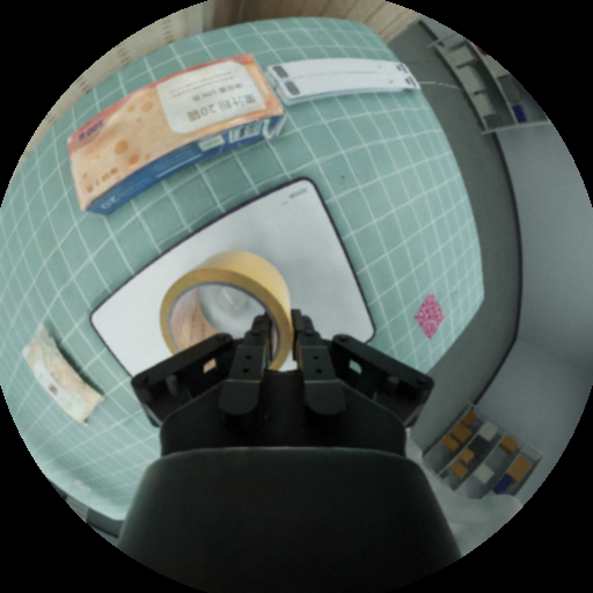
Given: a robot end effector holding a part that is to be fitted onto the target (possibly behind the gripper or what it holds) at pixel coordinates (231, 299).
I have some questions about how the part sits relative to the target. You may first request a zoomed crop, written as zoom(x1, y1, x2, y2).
zoom(160, 240, 320, 400)
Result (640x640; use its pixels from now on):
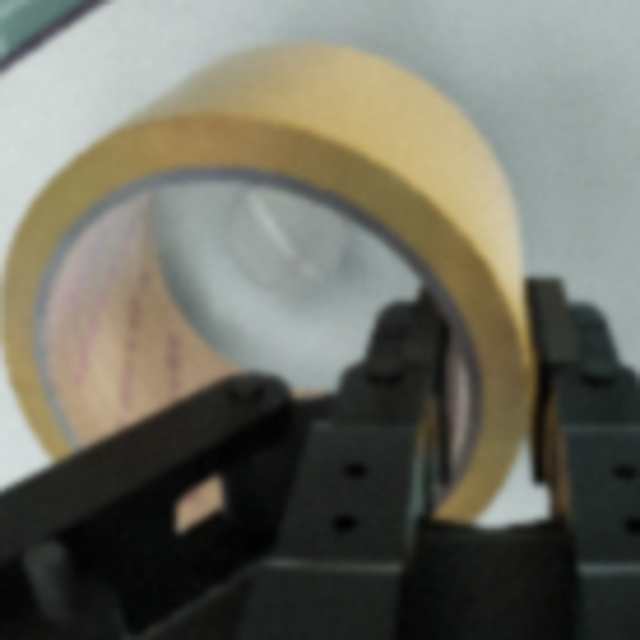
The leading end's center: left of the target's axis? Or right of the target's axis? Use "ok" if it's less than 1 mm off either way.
Right
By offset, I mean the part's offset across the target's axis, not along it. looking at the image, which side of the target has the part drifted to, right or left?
right
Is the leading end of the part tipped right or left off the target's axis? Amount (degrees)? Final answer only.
Right, 14°
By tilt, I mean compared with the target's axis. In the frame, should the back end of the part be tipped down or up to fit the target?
up
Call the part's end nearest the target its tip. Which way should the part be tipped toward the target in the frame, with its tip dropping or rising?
dropping
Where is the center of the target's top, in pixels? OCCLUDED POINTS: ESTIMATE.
(286,239)
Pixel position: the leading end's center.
(308,252)
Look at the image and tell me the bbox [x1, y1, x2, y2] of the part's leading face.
[114, 41, 520, 424]
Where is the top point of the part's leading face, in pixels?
(289,41)
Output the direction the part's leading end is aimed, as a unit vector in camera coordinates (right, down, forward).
[-0.06, -0.39, 0.92]
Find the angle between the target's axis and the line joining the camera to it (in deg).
15°
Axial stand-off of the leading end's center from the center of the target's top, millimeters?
Unclear when looking along the axis: probably 4 to 26 mm. A look from the side would help.
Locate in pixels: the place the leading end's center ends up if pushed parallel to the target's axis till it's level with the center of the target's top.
(306,236)
